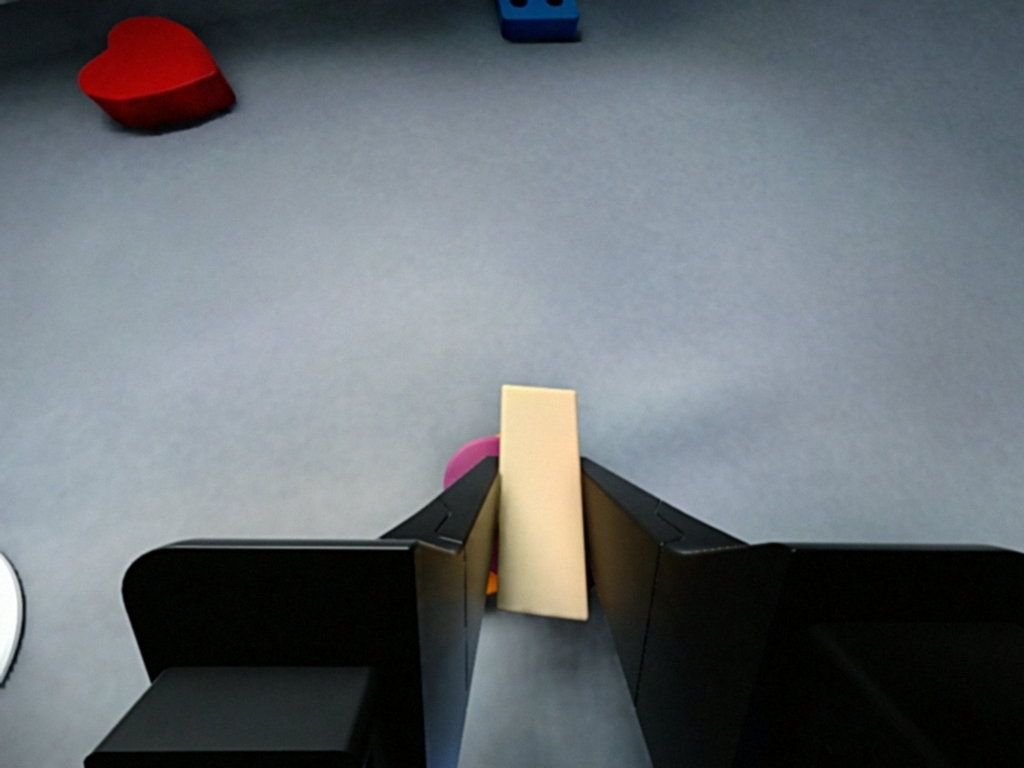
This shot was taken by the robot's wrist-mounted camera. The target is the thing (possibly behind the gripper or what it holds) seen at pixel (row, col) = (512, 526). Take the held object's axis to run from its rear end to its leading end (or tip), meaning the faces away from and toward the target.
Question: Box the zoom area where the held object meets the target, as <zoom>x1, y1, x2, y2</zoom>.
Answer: <zoom>340, 330, 710, 700</zoom>
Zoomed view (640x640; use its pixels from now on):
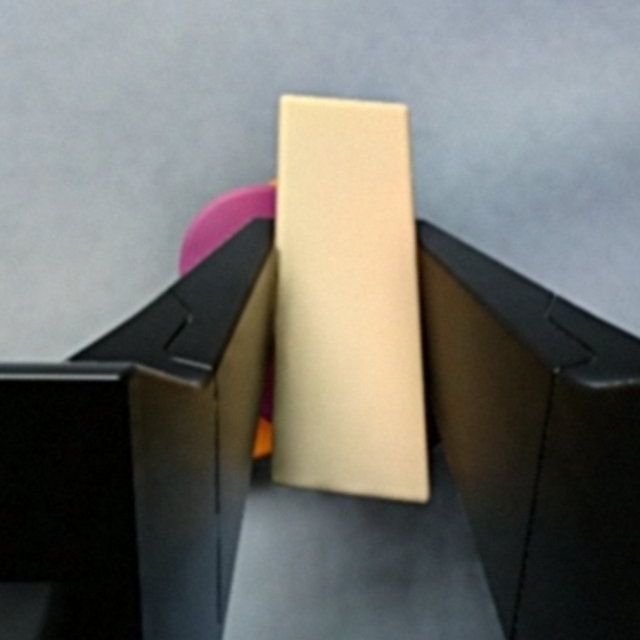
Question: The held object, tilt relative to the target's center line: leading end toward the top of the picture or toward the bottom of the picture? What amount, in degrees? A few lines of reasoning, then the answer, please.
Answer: Leading end at [335, 278]
20 mm back along its center line: [347, 281]
If it were straight, that would be at [350, 283]
The difference has a component of 1.9 px toward the top of the picture
At about 6.66 px/mm, that's 1.9 / 6.66 = 0.3 mm
Its rear end leans asin(0.3 / 20) = 1° that way, so its leading end points toward the bottom of the picture
Answer: down, 1°
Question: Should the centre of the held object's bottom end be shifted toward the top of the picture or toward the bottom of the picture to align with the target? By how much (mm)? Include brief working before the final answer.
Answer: Leading end at [335, 278], target at [322, 316]
Gap along the axis ≈ 1.3 mm
Pushed straight on, it lands at [334, 278]
Its miss has a component of 37.6 px toward the top of the picture
Scale that way ≈ 5.54 px/mm
Offset = 37.6 / 5.54 = 6.8 mm
Answer: down, 6.8 mm
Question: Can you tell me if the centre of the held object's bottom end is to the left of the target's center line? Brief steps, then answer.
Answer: Leading end at [335, 278], target at [322, 316]
Gap along the axis ≈ 1.3 mm
Pushed straight on, it lands at [334, 278]
Its miss has a component of 12.1 px right
Scale that way ≈ 5.24 px/mm
Offset = 12.1 / 5.24 = 2.3 mm
Answer: no
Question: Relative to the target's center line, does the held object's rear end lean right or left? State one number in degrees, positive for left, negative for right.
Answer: 1
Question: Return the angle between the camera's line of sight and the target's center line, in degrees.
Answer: 8°
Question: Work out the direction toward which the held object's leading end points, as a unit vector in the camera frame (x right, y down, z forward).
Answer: [-0.04, 0.27, 0.96]
